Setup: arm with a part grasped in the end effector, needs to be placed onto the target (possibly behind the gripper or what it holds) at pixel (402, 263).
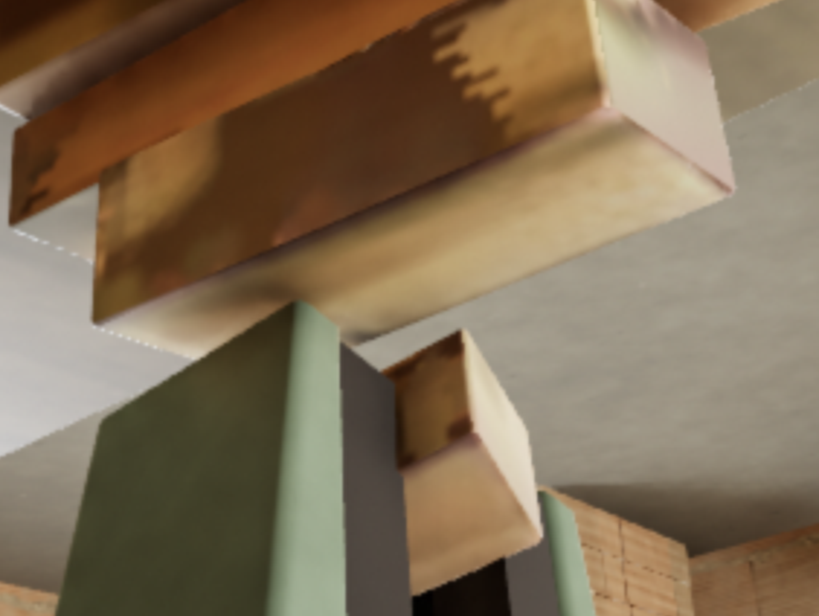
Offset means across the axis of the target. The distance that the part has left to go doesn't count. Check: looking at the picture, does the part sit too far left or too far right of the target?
Too far left
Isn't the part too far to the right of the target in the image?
No
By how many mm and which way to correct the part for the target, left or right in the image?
0.9 mm right
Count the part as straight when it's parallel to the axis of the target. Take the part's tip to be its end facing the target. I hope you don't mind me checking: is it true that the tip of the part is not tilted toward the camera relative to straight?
Yes
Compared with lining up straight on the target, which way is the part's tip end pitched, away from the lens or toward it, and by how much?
Away from the lens, 19°
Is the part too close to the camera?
No.
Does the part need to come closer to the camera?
Yes.
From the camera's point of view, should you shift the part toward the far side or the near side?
The near side
